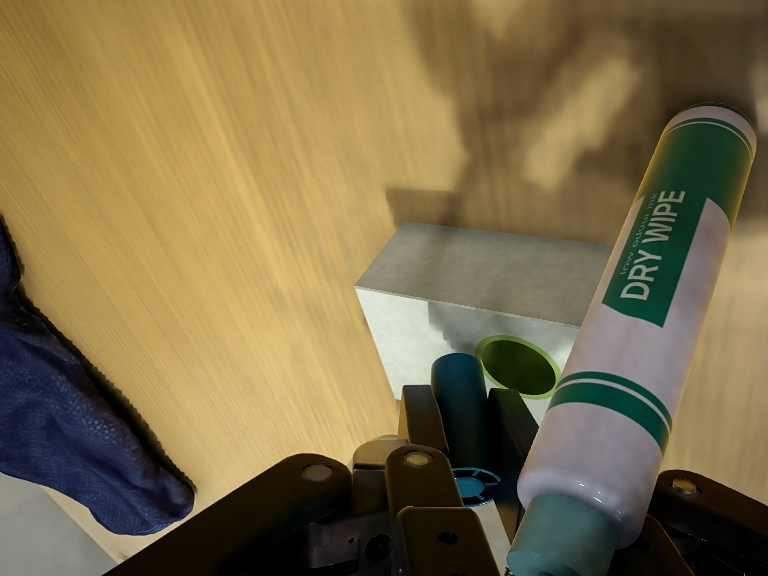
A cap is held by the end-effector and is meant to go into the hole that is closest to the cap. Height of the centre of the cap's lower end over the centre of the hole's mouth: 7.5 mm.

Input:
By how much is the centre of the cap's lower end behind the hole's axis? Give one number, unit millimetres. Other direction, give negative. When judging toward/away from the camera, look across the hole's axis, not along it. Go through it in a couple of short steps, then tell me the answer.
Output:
Leading end at (456, 368), hole at (517, 368)
Gap along the axis ≈ 7.5 mm
Pushed straight in, it lands at (467, 348)
Its miss has a component of 6.3 px away from the viewer
Scale that way ≈ 2.18 px/mm
Offset = 6.3 / 2.18 = 2.9 mm
Final answer: 2.9
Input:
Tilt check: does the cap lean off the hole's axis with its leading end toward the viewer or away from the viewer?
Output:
away
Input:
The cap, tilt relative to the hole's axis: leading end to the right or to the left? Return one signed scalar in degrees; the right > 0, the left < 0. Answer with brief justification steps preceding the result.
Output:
Leading end at (456, 368)
30 mm back along its center line: (463, 468)
If it were straight, that would be at (405, 458)
The difference has a component of 55.6 px to the right
At about 4.27 px/mm, that's 55.6 / 4.27 = 13.0 mm
Its rear end leans asin(13.0 / 30) = 26° that way, so its leading end points to the left
Final answer: -26
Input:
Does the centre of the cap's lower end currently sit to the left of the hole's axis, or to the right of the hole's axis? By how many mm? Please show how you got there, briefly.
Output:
Leading end at (456, 368), hole at (517, 368)
Gap along the axis ≈ 7.5 mm
Pushed straight in, it lands at (467, 348)
Its miss has a component of 53.0 px to the left
Scale that way ≈ 3.76 px/mm
Offset = 53.0 / 3.76 = 14.1 mm
Final answer: 14.1 mm left
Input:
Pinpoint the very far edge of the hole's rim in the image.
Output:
(506, 387)
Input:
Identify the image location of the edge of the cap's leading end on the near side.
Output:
(462, 351)
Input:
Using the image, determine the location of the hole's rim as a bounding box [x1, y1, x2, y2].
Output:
[481, 340, 555, 394]
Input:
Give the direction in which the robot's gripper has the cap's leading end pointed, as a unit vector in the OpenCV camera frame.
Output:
[0.03, -0.70, 0.72]
